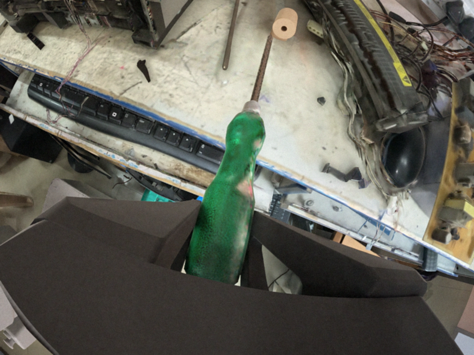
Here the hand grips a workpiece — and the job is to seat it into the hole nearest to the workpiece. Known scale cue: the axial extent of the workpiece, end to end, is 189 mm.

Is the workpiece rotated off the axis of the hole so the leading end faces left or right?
Left

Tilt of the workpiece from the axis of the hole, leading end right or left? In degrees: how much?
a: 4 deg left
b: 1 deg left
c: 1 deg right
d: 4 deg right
a

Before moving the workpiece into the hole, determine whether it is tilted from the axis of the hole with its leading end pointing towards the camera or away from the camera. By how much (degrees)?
Towards, 5 deg
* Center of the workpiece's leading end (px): (270, 35)
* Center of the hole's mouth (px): (284, 28)
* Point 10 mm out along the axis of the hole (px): (283, 32)
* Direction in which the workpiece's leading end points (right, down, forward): [0.21, -0.89, 0.41]
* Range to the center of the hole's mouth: 22.2 cm
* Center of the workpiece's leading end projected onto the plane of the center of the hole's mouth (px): (273, 28)
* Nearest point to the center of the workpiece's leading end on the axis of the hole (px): (281, 35)
